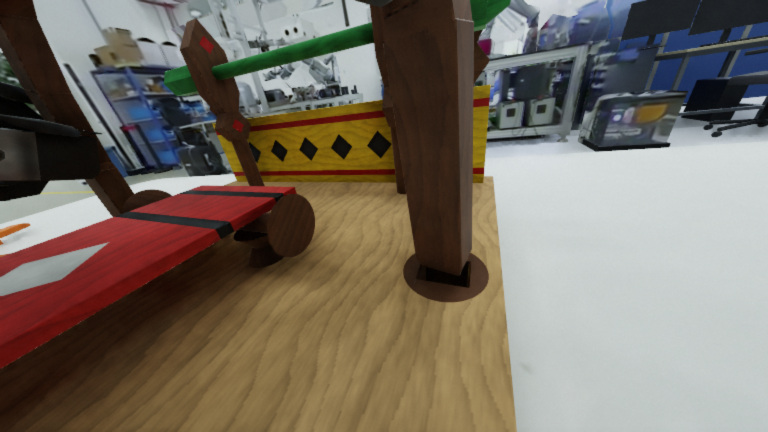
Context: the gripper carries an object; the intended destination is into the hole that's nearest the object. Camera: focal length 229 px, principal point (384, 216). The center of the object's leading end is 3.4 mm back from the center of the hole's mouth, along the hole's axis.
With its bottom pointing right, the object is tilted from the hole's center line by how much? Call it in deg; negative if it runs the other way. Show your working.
Bottom at (444, 262)
50 mm back along its center line: (432, 97)
If it were straight, that would be at (443, 95)
The difference has a component of 10.4 px left
At about 4.49 px/mm, that's 10.4 / 4.49 = 2.3 mm
Its top leans asin(2.3 / 50) = 3° that way, so its bottom points right
Final answer: 3

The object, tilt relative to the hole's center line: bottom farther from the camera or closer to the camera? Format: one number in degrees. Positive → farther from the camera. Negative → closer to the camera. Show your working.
If it were straight, the object would be seen about 51° from end-on
It's seen about 47° from end-on
Its top leans 51 - 47 = 4° closer to the camera, so its bottom points farther from the camera
Final answer: 4

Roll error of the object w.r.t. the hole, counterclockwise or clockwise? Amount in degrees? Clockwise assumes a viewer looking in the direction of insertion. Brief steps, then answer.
Across its bottom, its midline runs from (425, 257) to (464, 267)
Matched to the hole, that would run from (424, 260) to (465, 264)
So it's rolled about 12° clockwise
Final answer: Clockwise, 12 degrees

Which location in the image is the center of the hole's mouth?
(444, 269)

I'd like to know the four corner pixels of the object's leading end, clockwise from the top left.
(431, 248), (469, 258), (460, 278), (419, 266)

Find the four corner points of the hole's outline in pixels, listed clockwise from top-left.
(424, 256), (469, 262), (467, 286), (417, 278)

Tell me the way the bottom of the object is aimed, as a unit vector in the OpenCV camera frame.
[0.19, 0.84, 0.51]

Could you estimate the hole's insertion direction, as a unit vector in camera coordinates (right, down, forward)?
[0.12, 0.88, 0.45]

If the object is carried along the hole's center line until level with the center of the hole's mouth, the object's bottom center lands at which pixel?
(444, 270)
